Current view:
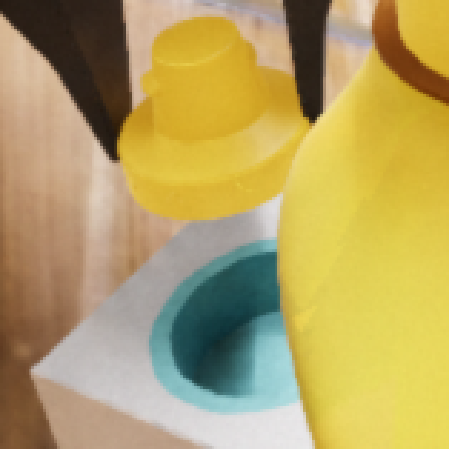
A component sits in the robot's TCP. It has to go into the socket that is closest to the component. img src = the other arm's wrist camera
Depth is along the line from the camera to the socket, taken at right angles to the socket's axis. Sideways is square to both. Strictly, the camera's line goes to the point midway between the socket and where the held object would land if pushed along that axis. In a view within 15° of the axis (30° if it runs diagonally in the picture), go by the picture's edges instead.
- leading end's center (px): x=224, y=156
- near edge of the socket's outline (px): x=287, y=389
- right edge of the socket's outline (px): x=365, y=286
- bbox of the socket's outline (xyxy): [170, 248, 367, 396]
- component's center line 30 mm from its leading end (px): x=195, y=41
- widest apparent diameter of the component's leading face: 196 px
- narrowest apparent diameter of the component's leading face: 112 px
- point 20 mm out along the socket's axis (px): x=252, y=248
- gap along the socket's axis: 32.3 mm
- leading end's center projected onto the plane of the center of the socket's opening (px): x=252, y=268
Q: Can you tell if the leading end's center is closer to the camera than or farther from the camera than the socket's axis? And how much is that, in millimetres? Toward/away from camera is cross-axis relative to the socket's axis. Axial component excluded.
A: farther, 17.0 mm
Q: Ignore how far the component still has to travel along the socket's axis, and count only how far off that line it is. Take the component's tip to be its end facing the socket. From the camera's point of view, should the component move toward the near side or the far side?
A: Toward the near side.
